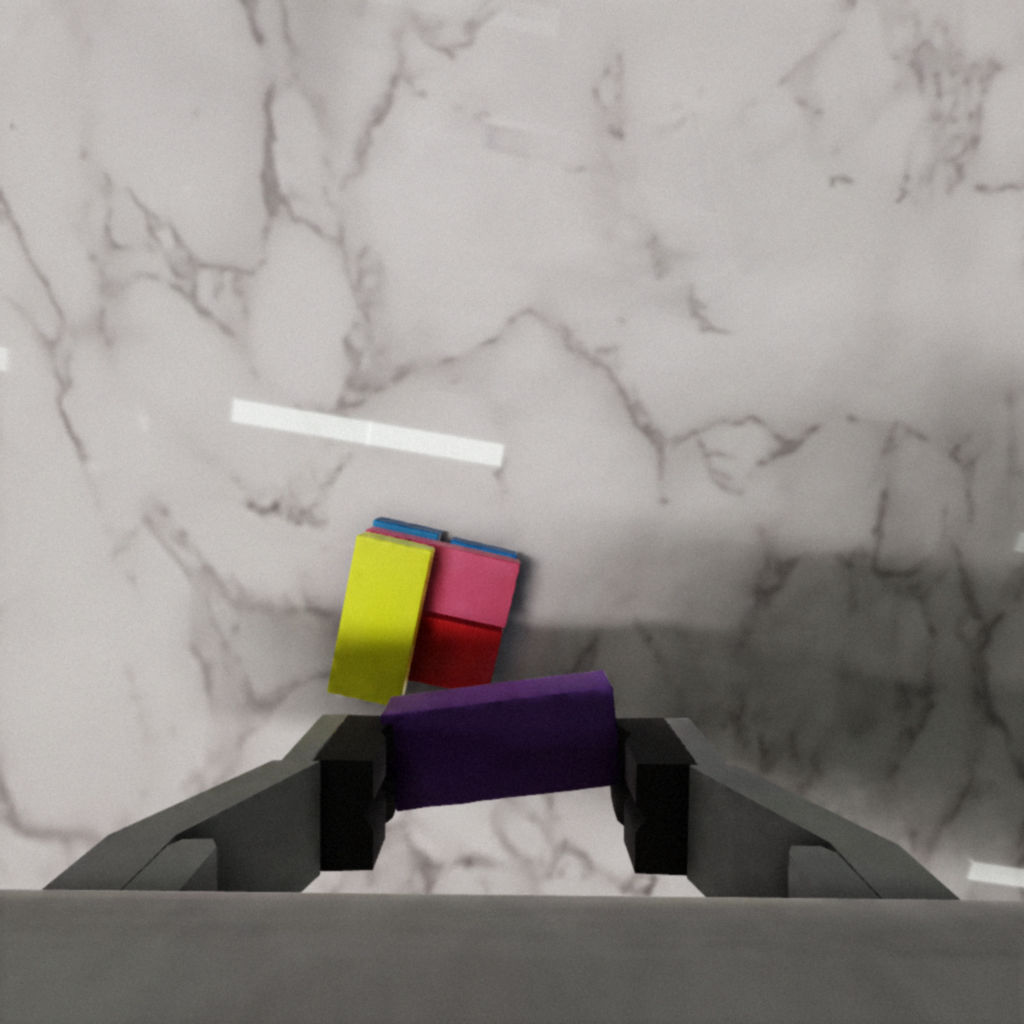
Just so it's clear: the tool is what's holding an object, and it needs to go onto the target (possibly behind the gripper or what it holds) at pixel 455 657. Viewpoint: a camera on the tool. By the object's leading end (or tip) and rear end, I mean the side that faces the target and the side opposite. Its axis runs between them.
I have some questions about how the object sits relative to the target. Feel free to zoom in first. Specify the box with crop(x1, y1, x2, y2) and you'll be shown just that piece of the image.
crop(220, 500, 590, 870)
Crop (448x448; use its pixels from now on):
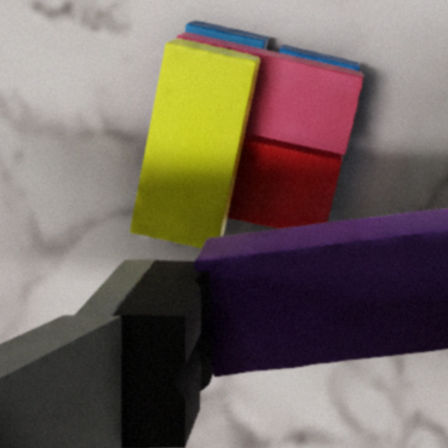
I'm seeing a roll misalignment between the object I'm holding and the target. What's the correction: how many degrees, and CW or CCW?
20° CW
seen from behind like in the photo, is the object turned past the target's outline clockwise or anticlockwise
anticlockwise
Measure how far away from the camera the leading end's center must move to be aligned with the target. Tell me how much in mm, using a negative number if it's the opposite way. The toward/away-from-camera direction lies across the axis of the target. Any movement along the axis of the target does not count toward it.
2.2
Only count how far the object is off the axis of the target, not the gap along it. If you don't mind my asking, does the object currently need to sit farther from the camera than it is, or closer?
farther
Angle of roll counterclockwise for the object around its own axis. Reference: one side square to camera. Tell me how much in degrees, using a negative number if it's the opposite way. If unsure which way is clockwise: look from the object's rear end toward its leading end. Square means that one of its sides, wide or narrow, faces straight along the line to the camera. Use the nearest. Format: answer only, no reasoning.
9
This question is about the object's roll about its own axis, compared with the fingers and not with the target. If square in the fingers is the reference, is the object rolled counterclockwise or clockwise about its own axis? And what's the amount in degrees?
Counterclockwise, 8°
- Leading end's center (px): (342, 275)
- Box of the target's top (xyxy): [226, 138, 343, 240]
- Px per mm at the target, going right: 4.4
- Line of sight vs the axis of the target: 26°
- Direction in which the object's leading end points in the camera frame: [0.00, -0.10, 0.99]
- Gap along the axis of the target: 32.5 mm
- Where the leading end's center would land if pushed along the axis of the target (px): (344, 188)
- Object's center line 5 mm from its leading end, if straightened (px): (342, 295)
